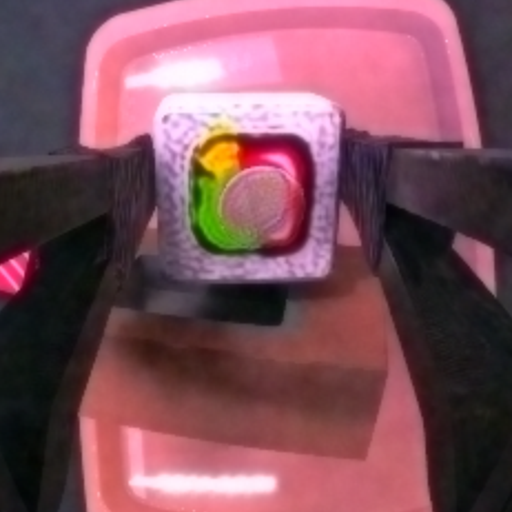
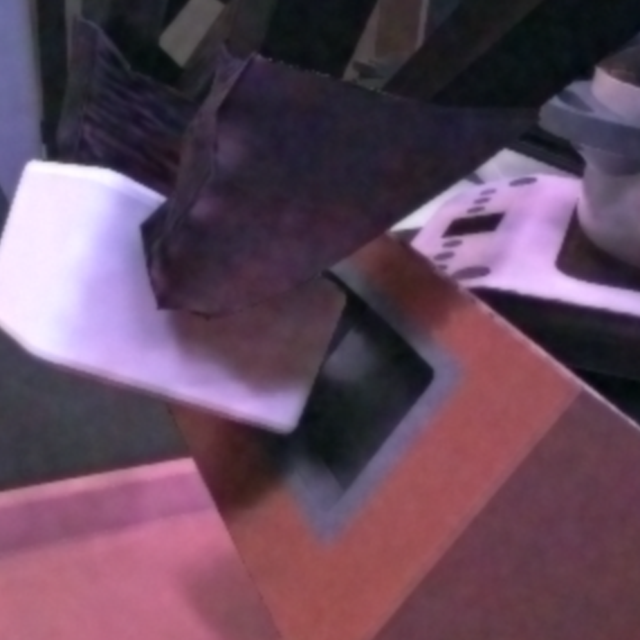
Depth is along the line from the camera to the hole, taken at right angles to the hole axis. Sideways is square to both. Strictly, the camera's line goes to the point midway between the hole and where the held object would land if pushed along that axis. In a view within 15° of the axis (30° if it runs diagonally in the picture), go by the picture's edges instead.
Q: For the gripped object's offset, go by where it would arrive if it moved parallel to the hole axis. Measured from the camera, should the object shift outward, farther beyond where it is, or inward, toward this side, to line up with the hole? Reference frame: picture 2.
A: Inward
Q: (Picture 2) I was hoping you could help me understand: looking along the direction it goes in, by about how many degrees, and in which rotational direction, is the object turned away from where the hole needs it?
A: 15° counterclockwise
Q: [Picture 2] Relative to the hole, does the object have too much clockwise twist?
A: No.
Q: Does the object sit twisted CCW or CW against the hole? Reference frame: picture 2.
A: It sits twisted 15° CCW.
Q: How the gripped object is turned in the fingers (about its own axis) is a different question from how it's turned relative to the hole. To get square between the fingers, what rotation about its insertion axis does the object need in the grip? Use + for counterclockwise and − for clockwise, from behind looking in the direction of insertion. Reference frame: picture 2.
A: -6°
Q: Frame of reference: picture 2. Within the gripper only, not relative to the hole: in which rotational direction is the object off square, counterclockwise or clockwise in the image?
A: Counterclockwise
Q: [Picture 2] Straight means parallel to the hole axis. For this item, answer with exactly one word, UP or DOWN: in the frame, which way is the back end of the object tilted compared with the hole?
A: DOWN
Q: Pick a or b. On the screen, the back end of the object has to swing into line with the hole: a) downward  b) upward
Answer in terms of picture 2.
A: b
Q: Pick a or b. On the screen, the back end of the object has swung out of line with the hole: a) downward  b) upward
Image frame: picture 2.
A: a
